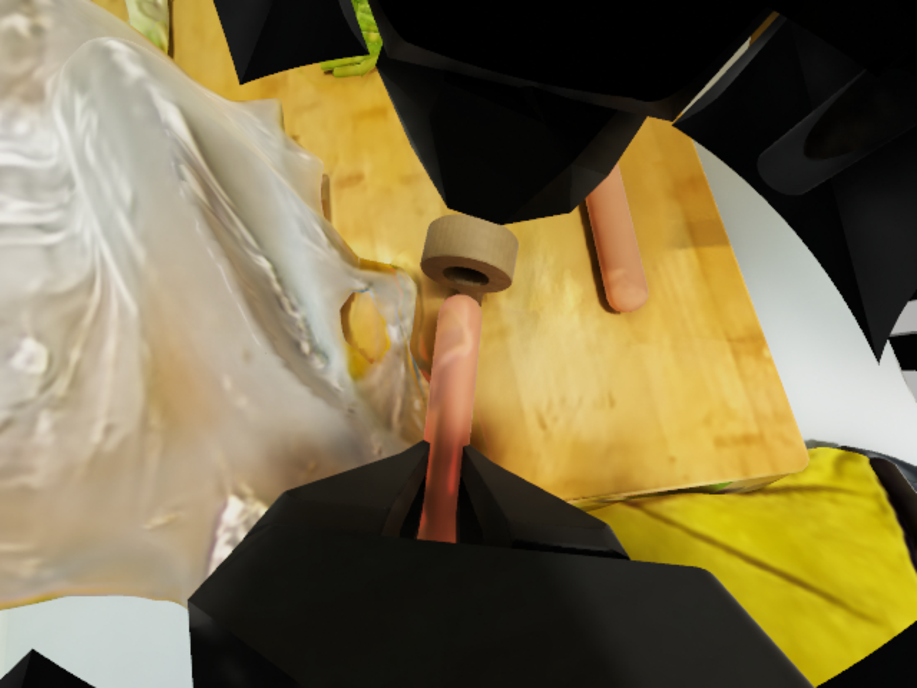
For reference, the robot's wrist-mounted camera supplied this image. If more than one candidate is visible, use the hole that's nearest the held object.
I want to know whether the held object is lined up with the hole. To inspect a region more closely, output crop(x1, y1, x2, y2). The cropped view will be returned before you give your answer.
crop(320, 170, 570, 420)
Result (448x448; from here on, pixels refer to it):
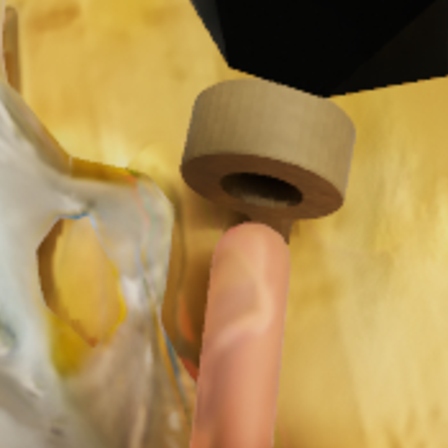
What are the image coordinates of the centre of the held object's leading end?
(256, 223)
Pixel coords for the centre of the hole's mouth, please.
(261, 191)
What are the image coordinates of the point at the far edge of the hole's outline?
(258, 205)
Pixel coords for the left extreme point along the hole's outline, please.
(218, 182)
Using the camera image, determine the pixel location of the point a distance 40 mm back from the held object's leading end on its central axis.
(237, 391)
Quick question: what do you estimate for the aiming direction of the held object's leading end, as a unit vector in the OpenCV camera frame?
[0.11, -0.99, 0.10]
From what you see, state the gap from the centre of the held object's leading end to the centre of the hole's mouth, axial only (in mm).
6.9 mm
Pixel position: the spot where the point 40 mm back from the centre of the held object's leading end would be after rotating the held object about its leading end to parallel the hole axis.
(223, 389)
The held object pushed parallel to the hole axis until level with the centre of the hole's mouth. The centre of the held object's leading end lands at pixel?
(261, 195)
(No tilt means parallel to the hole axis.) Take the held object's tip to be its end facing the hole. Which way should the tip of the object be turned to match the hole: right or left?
Right
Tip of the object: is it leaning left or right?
Left.
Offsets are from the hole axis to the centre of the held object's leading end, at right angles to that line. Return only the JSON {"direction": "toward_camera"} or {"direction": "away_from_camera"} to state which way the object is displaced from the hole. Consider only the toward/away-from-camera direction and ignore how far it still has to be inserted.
{"direction": "away_from_camera"}
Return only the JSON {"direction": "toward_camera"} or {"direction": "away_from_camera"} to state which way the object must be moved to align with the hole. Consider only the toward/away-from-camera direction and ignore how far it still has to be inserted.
{"direction": "toward_camera"}
